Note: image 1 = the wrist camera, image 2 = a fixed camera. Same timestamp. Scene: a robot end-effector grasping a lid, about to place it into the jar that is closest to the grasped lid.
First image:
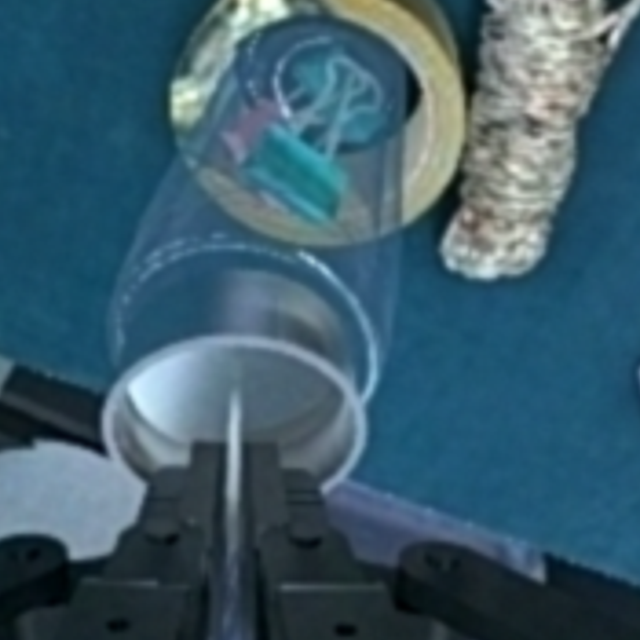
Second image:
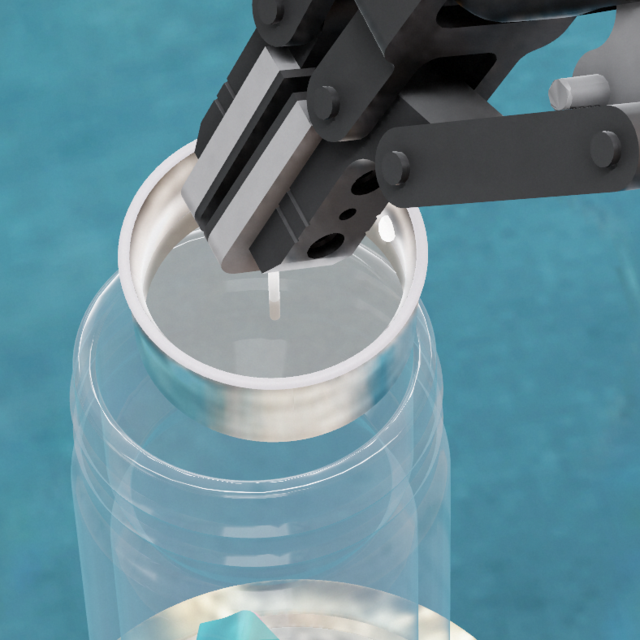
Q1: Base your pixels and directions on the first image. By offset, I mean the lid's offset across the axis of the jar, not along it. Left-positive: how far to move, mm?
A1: -1.1 mm

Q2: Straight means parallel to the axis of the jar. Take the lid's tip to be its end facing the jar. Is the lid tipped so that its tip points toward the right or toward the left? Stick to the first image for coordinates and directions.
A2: Its tip points toward the left.

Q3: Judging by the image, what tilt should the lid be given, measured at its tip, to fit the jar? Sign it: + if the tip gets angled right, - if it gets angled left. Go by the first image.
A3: 10.4°

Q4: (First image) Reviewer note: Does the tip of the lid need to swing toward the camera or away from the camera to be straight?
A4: The tip needs to swing 1.8° away from the camera.

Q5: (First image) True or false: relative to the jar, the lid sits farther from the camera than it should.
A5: False
